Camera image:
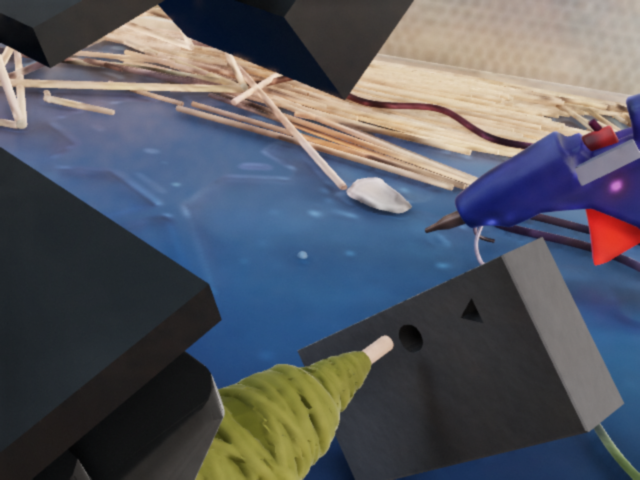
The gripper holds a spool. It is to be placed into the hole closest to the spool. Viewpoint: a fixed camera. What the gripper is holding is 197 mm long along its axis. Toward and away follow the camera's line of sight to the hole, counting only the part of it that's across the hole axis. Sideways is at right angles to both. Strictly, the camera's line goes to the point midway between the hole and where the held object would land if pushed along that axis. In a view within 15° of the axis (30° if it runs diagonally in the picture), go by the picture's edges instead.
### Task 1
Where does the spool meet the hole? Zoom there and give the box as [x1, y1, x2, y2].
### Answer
[270, 250, 450, 430]
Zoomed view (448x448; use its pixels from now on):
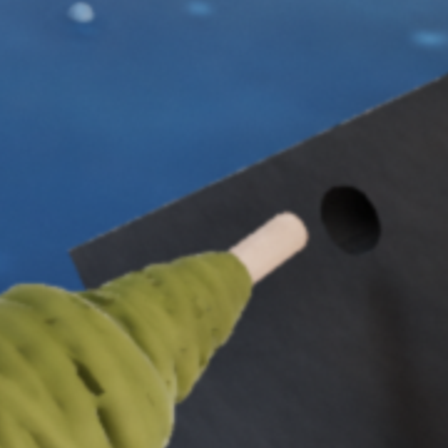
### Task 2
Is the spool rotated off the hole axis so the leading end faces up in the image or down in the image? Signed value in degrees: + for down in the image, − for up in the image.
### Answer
-8
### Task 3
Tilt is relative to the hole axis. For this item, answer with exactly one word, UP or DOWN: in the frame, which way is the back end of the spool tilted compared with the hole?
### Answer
DOWN
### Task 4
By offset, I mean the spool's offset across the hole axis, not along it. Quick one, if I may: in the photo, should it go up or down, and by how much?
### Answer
Down, 2 mm
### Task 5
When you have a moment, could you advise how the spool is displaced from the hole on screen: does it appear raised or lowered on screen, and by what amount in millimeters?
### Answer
Raised, 2 mm
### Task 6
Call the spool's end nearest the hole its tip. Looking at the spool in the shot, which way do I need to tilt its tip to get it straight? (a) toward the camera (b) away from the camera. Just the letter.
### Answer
b
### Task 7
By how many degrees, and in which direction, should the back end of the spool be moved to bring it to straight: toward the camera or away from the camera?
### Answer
8°, toward the camera
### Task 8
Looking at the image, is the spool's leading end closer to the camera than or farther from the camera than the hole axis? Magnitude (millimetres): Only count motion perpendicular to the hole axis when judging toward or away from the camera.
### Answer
Closer, 2 mm
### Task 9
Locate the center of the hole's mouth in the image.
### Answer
(350, 219)
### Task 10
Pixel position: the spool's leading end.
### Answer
(294, 228)
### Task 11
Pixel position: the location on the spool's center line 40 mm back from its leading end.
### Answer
(25, 426)
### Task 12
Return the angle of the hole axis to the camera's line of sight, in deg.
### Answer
44 deg
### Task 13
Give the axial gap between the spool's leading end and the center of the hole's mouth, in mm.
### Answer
11 mm
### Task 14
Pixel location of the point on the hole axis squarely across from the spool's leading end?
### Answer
(289, 250)
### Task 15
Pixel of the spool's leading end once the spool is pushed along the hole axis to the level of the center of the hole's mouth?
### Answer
(355, 197)
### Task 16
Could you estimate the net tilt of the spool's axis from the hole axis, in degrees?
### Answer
12 deg
